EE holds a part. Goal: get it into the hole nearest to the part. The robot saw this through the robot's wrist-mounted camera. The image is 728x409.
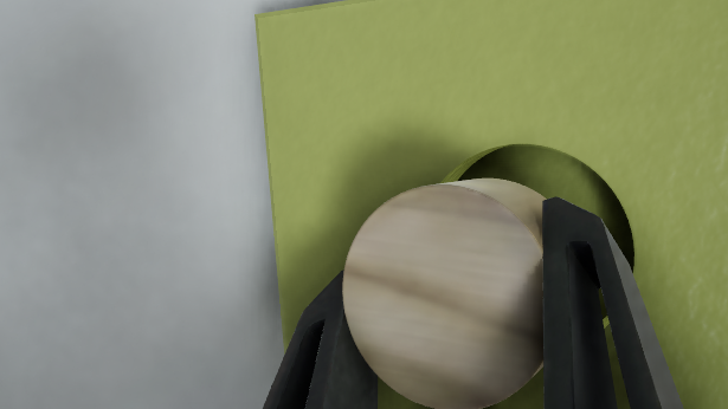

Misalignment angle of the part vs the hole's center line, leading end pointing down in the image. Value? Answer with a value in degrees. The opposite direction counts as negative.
1
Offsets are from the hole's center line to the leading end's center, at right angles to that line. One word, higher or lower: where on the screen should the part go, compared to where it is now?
higher
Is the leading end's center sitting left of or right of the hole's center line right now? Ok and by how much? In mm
3.4 mm left
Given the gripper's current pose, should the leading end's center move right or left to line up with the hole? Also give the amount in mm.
3.4 mm right
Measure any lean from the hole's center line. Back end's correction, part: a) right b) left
a
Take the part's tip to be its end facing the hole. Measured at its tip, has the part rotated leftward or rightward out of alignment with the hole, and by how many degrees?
Rightward, 5°
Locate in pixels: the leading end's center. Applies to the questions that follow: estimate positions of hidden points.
[489, 275]
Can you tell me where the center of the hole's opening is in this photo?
[522, 251]
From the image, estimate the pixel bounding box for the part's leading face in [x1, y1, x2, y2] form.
[400, 178, 588, 373]
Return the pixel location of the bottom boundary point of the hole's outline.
[521, 357]
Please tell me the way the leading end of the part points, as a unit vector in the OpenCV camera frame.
[0.43, -0.02, 0.90]
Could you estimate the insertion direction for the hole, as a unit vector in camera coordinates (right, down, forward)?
[0.36, -0.04, 0.93]
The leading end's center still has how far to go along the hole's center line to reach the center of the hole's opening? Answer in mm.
Unclear from nearly end-on: roughly 0 to 15 mm. A look from the side would help.
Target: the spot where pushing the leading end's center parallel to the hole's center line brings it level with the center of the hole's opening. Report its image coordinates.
[501, 266]
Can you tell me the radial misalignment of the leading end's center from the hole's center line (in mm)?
4.4
